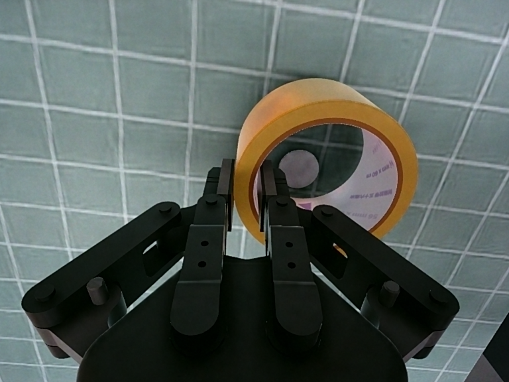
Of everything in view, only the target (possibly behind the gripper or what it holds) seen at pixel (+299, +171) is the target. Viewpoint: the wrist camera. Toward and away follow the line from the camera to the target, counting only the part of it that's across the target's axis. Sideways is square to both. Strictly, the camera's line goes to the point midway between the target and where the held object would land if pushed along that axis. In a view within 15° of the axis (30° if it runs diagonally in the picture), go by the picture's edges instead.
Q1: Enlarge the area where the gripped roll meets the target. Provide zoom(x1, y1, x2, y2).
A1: zoom(180, 0, 430, 250)
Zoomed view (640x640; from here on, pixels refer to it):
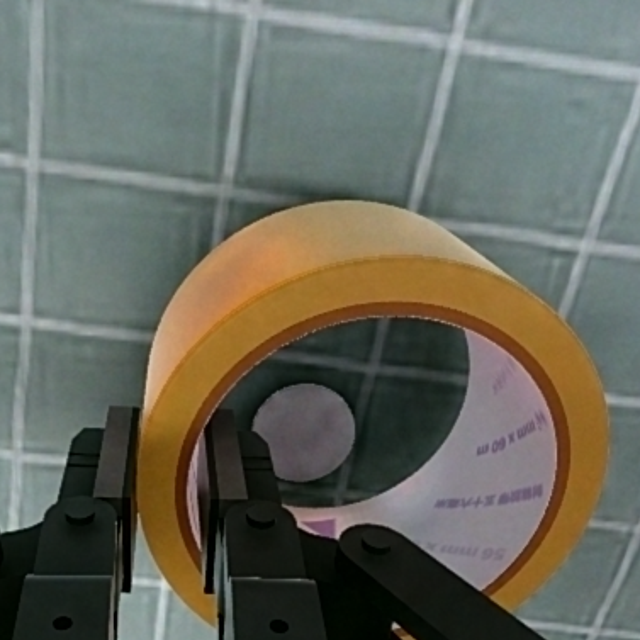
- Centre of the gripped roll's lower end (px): (327, 388)
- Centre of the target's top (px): (304, 437)
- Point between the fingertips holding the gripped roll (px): (169, 461)
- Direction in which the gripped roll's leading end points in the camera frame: [0.00, -0.50, 0.86]
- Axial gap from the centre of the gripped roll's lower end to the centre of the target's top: 0.32 cm
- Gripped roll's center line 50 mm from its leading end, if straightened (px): (372, 469)
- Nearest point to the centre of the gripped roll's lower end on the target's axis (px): (306, 442)
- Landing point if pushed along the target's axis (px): (325, 384)
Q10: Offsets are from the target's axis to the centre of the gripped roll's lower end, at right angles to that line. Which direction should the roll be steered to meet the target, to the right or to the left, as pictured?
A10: It should be steered to the left.
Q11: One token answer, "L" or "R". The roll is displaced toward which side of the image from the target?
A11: R
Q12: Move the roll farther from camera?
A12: Yes
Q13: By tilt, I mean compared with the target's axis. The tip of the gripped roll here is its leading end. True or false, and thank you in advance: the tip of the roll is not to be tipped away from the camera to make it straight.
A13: False
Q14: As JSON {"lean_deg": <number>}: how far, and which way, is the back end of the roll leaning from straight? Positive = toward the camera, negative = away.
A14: {"lean_deg": -3}
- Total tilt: 4 degrees
